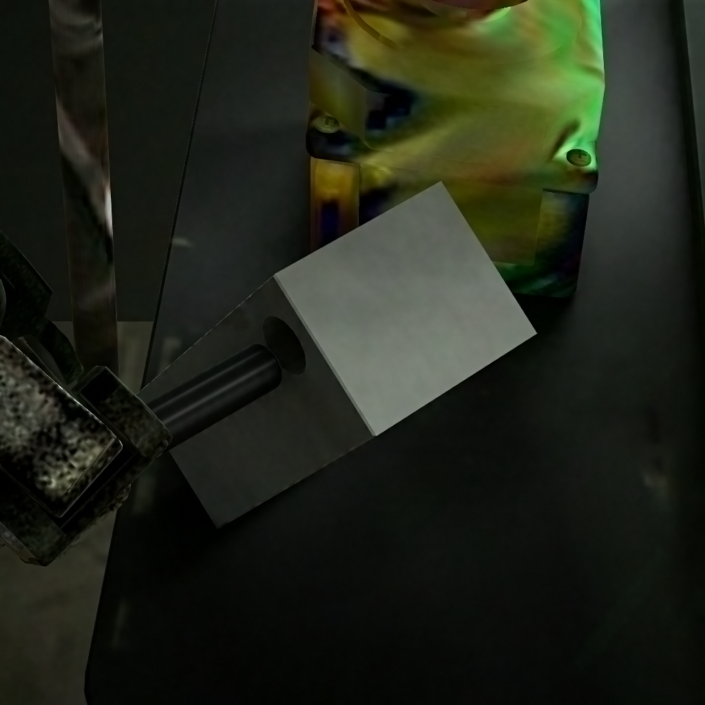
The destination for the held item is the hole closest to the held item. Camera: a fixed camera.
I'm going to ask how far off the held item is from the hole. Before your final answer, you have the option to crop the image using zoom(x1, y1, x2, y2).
zoom(130, 270, 370, 510)
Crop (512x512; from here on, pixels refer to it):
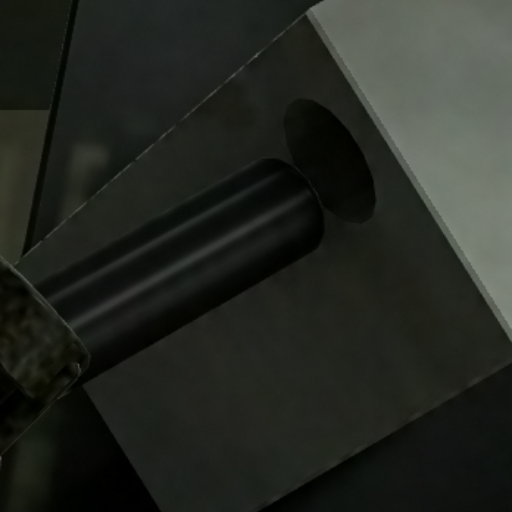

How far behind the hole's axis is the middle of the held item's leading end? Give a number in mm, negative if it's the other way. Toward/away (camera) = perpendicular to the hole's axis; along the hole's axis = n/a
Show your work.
Leading end at (298, 198), hole at (329, 161)
Gap along the axis ≈ 3.9 mm
Pushed straight in, it lands at (327, 181)
Its miss has a component of 11.6 px away from the viewer
Scale that way ≈ 4.65 px/mm
Offset = 11.6 / 4.65 = 2.5 mm
Answer: 2.5

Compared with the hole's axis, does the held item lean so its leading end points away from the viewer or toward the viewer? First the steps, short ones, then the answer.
If it were straight, the held item would be seen about 63° from end-on
It's seen about 61° from end-on
Its back end leans 63 - 61 = 2° toward the viewer, so its leading end points away from the viewer
Answer: away

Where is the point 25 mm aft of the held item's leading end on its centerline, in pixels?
(102, 310)

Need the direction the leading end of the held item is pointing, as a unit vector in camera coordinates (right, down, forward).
[0.74, -0.43, 0.52]
